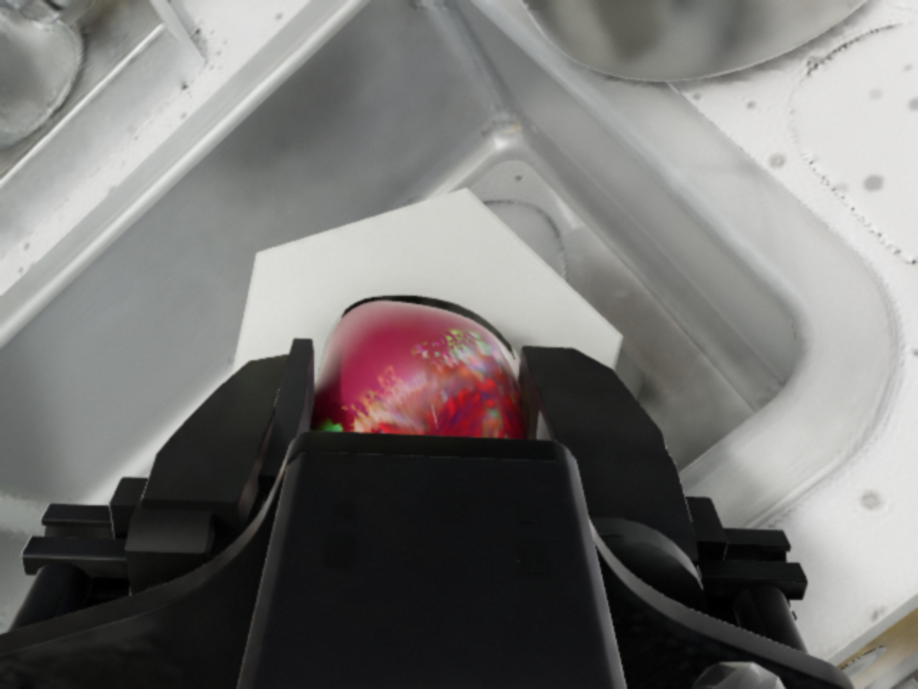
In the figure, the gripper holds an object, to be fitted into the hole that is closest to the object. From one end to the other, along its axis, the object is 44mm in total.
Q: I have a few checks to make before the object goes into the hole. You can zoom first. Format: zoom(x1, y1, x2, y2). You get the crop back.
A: zoom(170, 150, 590, 570)
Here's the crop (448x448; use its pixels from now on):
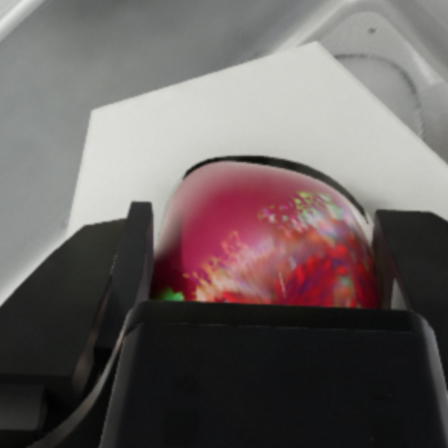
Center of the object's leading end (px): (263, 267)
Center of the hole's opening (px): (264, 266)
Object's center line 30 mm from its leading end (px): (263, 301)
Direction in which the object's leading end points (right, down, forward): [-0.04, -0.11, 0.99]

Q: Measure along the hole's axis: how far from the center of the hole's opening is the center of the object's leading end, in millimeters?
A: Can't tell exactly when looking along the axis: about 0 to 13 mm. A side view would settle it.
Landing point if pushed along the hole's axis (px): (263, 265)
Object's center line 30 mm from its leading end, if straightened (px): (261, 305)

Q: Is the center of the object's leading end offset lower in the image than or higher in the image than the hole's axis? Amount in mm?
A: Higher, 0.2 mm

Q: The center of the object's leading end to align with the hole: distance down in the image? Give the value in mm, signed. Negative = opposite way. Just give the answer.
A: 0.2

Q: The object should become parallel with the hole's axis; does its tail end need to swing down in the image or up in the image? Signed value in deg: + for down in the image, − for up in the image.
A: 1
